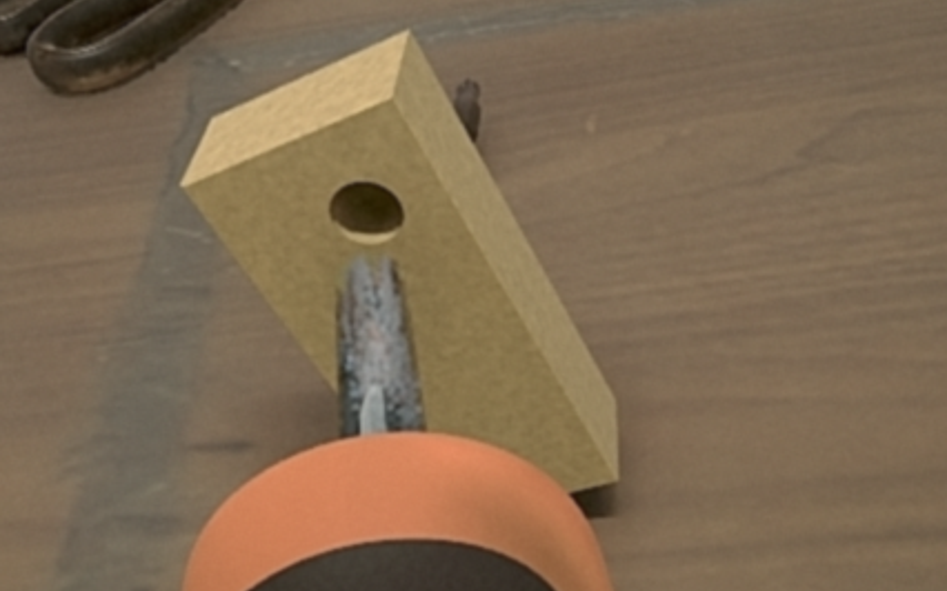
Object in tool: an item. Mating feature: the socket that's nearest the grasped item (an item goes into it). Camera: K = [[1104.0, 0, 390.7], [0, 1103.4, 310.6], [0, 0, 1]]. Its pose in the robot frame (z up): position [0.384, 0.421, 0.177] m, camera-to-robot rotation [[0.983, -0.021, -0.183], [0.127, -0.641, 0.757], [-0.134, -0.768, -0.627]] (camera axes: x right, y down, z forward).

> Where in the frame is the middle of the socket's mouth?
(366, 213)

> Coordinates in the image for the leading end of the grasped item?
(371, 283)

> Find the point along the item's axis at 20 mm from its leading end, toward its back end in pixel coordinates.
(378, 379)

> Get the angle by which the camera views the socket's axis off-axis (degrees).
36

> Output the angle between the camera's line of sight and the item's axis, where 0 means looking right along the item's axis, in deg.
29

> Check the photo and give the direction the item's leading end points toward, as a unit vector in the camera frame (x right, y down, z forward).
[-0.05, -0.51, 0.86]

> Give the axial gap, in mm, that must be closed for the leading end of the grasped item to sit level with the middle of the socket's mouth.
17 mm

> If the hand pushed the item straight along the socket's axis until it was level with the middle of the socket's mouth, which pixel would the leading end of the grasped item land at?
(389, 200)

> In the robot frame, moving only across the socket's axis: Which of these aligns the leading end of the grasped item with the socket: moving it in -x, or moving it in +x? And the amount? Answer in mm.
3 mm -x

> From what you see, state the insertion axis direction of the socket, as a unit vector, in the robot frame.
[0.00, 1.00, 0.00]

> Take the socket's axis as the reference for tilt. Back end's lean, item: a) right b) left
a

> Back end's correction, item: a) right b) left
b

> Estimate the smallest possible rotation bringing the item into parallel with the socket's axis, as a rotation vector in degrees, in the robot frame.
[8, 0, -12]

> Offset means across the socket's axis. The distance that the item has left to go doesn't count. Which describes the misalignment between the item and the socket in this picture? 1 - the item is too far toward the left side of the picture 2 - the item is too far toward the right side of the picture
2

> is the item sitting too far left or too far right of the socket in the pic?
too far right

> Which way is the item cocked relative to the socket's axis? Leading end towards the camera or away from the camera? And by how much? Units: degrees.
12° away

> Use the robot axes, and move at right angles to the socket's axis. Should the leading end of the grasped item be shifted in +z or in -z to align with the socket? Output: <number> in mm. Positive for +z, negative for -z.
-2

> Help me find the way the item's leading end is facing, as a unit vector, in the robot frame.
[-0.20, 0.97, -0.14]

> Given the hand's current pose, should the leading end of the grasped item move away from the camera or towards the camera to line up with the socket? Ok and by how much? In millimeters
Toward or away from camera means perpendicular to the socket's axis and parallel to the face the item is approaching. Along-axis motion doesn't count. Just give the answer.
3 mm away

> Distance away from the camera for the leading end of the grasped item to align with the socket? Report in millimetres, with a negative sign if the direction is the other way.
3

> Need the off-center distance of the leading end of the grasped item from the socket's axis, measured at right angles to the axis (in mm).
4
